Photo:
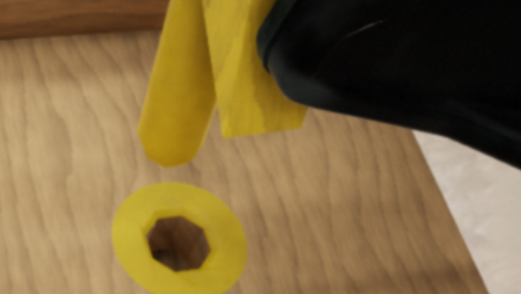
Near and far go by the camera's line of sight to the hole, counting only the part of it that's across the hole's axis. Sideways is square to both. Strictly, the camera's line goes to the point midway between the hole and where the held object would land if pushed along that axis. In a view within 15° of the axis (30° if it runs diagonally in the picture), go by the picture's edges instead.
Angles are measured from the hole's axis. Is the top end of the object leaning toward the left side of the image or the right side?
Left side
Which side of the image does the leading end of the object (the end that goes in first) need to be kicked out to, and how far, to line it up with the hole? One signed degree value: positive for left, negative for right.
3°
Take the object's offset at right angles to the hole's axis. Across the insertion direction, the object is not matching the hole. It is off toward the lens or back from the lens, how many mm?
Back from the lens, 4.8 mm.
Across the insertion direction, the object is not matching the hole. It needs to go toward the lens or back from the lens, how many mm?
Toward the lens, 4.8 mm.
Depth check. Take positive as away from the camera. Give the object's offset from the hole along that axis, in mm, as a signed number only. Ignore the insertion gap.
+4.8
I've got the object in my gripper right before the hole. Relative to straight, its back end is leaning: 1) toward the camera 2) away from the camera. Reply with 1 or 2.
2
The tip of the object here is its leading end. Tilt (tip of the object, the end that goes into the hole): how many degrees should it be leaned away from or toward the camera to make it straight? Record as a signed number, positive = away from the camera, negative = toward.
2°
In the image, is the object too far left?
Yes
